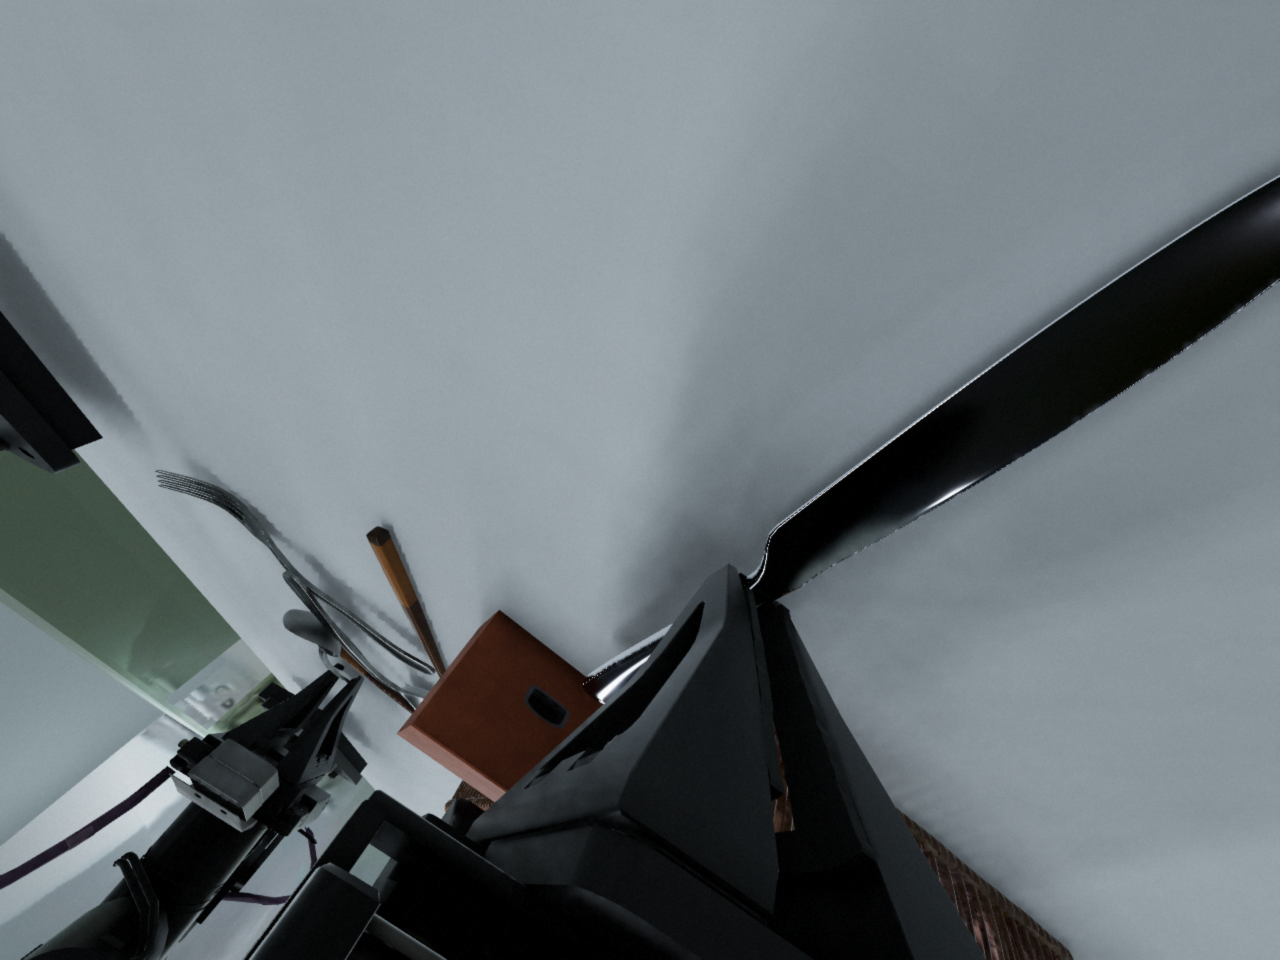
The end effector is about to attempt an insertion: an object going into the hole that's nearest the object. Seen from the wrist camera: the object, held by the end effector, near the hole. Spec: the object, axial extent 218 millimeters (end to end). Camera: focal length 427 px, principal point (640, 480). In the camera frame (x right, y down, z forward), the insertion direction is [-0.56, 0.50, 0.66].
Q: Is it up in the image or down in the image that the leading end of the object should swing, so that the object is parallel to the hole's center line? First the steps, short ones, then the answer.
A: Leading end at (593, 695)
50 mm back along its center line: (656, 654)
If it were straight, that would be at (663, 670)
The difference has a component of 18.0 px up in the image
At about 3.08 px/mm, that's 18.0 / 3.08 = 5.8 mm
Its rear end leans asin(5.8 / 50) = 7° that way, so its leading end points down in the image
So: up
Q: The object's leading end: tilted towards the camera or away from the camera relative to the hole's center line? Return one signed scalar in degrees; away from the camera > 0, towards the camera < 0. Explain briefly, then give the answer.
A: Leading end at (593, 695)
50 mm back along its center line: (656, 654)
If it were straight, that would be at (663, 670)
The difference has a component of 1.7 px towards the camera
At about 2.22 px/mm, that's 1.7 / 2.22 = 0.8 mm
Its rear end leans asin(0.8 / 50) = 1° that way, so its leading end points away from the camera
So: 1
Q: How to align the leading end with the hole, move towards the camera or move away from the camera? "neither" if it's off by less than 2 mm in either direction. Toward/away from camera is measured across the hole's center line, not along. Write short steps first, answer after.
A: Leading end at (593, 695), hole at (546, 707)
Gap along the axis ≈ 36.4 mm
Pushed straight in, it lands at (556, 708)
Its miss has a component of 9.7 px away from the camera
Scale that way ≈ 1.99 px/mm
Offset = 9.7 / 1.99 = 4.9 mm
So: towards
